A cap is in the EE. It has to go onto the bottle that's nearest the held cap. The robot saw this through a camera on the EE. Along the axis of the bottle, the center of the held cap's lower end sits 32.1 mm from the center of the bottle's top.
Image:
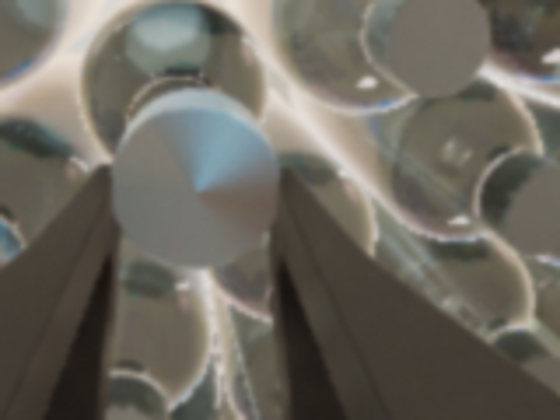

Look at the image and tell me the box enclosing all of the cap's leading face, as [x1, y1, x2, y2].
[120, 89, 270, 232]
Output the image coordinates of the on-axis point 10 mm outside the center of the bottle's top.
[180, 148]
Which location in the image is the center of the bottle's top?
[178, 136]
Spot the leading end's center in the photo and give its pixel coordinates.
[195, 163]
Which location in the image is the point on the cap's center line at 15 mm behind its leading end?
[195, 188]
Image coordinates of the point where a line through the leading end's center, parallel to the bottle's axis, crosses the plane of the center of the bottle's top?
[187, 122]
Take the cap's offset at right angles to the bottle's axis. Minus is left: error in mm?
2.1 mm
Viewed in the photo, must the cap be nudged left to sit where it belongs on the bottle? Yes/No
Yes
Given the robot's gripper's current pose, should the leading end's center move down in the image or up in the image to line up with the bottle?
Down
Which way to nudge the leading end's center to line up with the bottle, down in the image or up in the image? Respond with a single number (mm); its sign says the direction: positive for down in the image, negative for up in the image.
3.4
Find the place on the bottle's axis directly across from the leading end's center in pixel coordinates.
[184, 180]
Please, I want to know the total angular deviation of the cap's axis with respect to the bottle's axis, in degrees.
3 deg
